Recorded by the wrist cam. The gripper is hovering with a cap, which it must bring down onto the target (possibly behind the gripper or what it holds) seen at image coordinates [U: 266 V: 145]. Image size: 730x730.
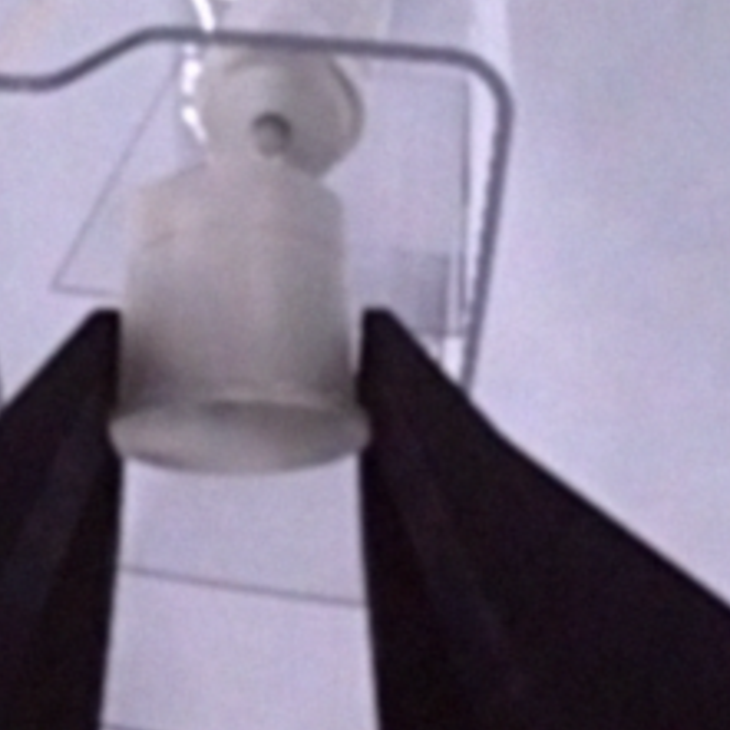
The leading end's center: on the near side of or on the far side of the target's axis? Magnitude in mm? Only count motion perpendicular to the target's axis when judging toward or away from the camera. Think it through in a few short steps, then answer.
Leading end at [236, 213], target at [266, 145]
Gap along the axis ≈ 21.4 mm
Pushed straight on, it lands at [269, 123]
Its miss has a component of 21.9 px to the near side
Scale that way ≈ 6.75 px/mm
Offset = 21.9 / 6.75 = 3.2 mm
Final answer: 3.2 mm to the near side

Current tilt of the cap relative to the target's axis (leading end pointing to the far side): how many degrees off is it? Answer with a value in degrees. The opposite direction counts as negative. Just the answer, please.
-25

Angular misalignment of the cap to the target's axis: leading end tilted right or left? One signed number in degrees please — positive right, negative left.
-18

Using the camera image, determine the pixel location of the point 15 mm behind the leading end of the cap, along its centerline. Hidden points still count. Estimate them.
[237, 339]

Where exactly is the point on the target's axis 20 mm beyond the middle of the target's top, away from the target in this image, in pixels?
[235, 230]

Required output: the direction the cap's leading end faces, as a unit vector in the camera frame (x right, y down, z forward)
[0.02, -0.87, 0.49]
